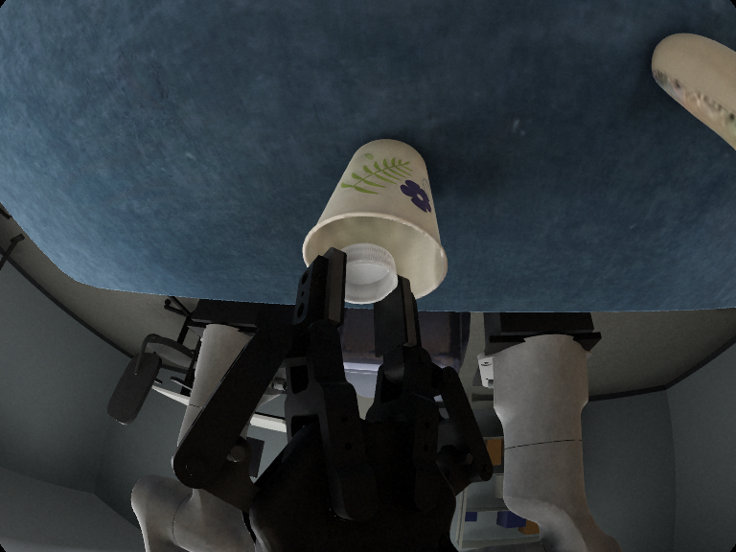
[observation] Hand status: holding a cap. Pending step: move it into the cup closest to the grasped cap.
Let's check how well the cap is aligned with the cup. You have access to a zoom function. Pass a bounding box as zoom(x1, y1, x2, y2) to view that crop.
zoom(230, 80, 530, 380)
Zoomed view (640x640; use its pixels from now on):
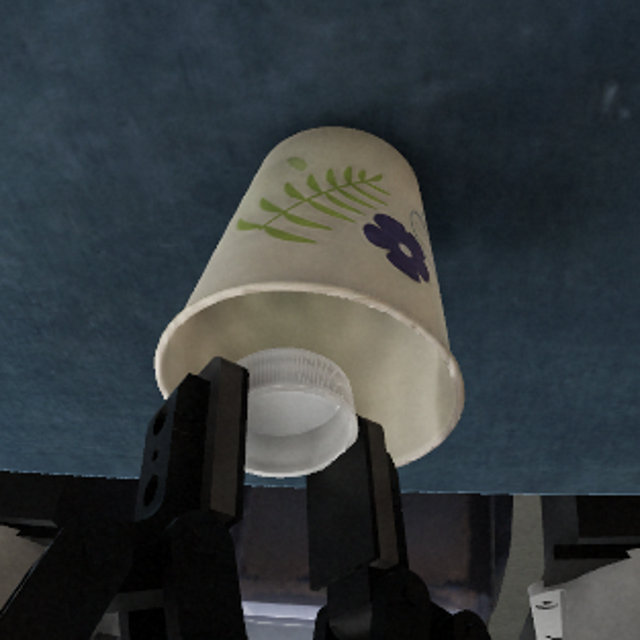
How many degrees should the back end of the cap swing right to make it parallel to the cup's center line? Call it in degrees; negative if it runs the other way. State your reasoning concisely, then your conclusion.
Leading end at (282,391)
10 mm back along its center line: (284,424)
If it were straight, that would be at (276,426)
The difference has a component of 8.0 px right
At about 4.49 px/mm, that's 8.0 / 4.49 = 1.8 mm
Its back end leans asin(1.8 / 10) = 10° that way, so its leading end points left
Answer: -10
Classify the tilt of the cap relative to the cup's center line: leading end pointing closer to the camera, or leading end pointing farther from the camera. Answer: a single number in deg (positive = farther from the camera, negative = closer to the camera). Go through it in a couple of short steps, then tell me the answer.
If it were straight, the cap would be seen about 53° from end-on
It's seen about 48° from end-on
Its back end leans 53 - 48 = 5° closer to the camera, so its leading end points farther from the camera
Answer: 5
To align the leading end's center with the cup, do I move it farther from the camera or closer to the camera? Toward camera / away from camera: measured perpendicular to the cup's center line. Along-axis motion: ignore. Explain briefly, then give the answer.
Leading end at (282,391), cup at (306,397)
Gap along the axis ≈ 3.0 mm
Pushed straight in, it lands at (284,381)
Its miss has a component of 12.5 px closer to the camera
Scale that way ≈ 2.56 px/mm
Offset = 12.5 / 2.56 = 4.9 mm
Answer: Farther
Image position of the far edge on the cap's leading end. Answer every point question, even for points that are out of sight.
(277,432)
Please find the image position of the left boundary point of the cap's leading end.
(215,389)
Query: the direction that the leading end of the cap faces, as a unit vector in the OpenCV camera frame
[-0.06, -0.77, 0.64]
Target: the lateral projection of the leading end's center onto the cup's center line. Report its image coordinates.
(305,407)
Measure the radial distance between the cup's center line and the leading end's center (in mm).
7.7 mm
